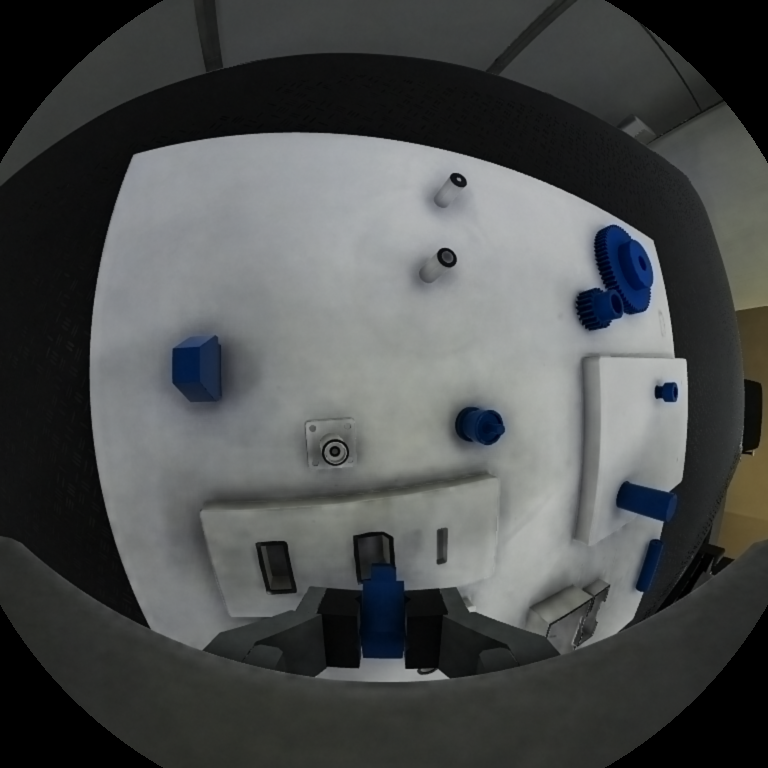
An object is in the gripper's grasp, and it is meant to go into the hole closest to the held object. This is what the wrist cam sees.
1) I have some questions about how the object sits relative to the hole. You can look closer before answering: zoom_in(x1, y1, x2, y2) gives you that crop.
zoom_in(280, 500, 450, 670)
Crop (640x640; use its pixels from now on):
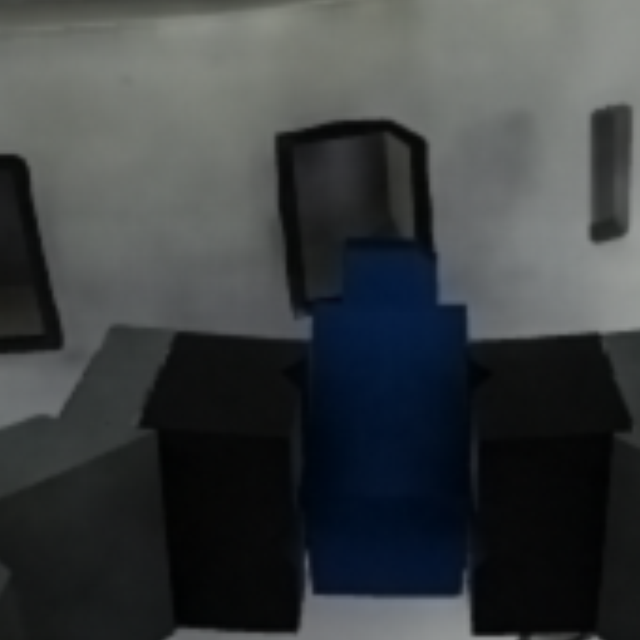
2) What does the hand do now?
Tilt the object's tail end 20° right and 13° to the near side, pivoting on its leading end. Then guide it straight in.
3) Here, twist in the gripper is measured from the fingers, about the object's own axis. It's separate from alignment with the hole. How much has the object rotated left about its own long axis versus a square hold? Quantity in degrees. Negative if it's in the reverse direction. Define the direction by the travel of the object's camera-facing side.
0
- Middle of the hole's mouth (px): (357, 219)
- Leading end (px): (391, 293)
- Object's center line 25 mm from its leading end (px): (387, 533)
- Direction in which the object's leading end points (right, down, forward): [0.01, -0.30, 0.96]
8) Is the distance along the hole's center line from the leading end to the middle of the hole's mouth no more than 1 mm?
No
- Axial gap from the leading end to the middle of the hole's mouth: 13 mm
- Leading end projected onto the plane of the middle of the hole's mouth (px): (357, 223)
